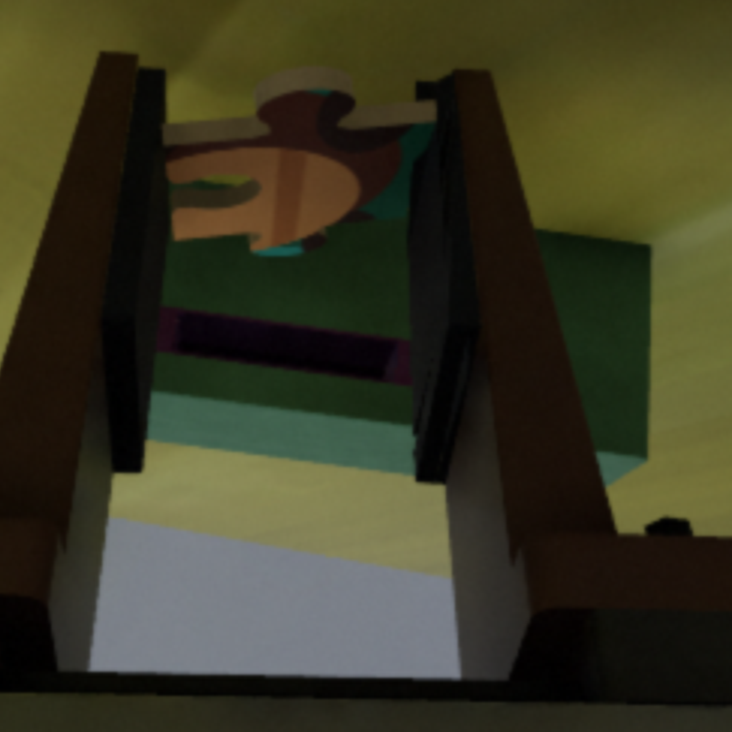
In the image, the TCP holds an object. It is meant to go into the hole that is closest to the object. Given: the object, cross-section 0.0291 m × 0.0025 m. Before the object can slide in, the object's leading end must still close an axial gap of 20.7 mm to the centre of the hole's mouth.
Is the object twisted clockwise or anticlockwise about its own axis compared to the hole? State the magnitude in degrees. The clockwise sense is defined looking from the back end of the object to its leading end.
14.2° anticlockwise
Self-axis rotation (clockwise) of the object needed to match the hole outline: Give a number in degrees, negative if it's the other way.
14.2
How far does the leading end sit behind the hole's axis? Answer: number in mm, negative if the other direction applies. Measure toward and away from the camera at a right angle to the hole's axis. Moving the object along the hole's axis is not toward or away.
7.2
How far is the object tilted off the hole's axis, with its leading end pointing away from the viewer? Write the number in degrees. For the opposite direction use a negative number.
1.3
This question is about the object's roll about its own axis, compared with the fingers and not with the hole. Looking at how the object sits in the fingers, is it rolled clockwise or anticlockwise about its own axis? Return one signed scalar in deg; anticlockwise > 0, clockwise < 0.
8.6
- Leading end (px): [285, 246]
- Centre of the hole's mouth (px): [286, 345]
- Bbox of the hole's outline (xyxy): [171, 311, 398, 380]
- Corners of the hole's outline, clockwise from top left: [178, 311], [398, 341], [394, 380], [171, 350]
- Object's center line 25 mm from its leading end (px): [295, 175]
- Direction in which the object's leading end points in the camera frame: [-0.08, 0.38, 0.92]
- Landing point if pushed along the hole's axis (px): [277, 295]
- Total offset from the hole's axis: 7.7 mm
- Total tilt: 1.7°
